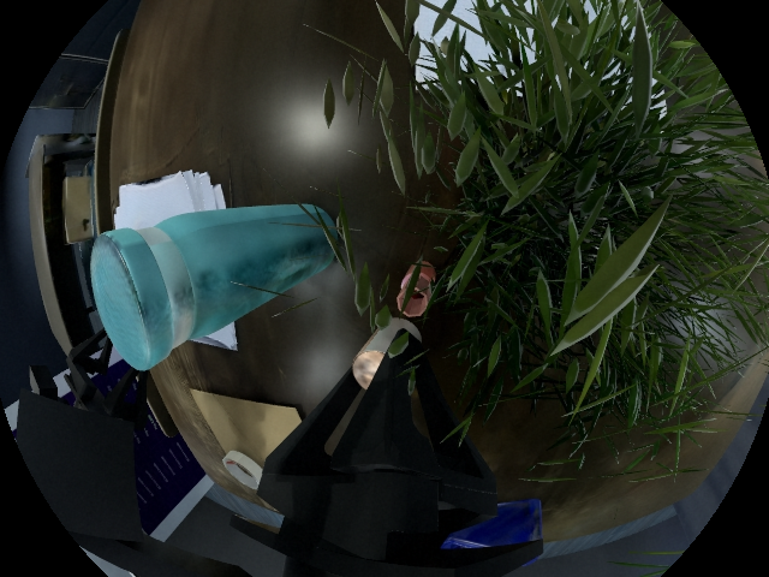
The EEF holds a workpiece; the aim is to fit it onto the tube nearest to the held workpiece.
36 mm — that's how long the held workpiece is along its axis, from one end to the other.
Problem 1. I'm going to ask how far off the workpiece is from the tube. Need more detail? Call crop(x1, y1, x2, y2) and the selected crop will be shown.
crop(340, 270, 470, 400)
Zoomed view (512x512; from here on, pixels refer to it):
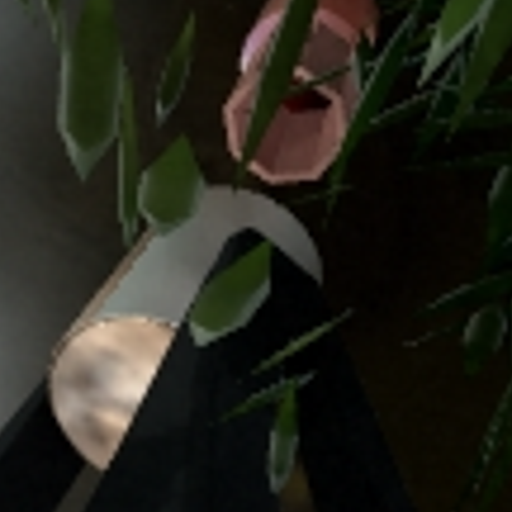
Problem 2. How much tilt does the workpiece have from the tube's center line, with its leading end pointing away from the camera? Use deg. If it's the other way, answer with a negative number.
-3.8
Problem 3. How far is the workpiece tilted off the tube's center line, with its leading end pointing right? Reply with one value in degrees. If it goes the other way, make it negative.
5.7
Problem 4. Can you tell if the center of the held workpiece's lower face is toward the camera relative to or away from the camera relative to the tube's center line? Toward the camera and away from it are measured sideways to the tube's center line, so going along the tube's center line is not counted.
Away
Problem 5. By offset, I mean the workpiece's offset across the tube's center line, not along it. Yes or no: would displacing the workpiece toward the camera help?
Yes
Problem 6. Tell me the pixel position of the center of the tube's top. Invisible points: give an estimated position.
x=285, y=126
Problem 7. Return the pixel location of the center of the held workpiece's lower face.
x=233, y=267
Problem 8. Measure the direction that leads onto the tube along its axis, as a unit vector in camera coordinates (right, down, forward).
[0.21, -0.29, 0.93]
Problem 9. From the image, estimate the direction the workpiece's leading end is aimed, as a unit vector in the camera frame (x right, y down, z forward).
[0.32, -0.31, 0.89]
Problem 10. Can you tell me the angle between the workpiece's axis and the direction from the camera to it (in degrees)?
32.9 deg
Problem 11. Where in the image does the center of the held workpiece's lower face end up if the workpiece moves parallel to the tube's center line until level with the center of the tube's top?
x=262, y=186
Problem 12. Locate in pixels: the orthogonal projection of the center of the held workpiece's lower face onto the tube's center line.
x=260, y=198
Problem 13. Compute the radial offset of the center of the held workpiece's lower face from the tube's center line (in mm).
11.6 mm
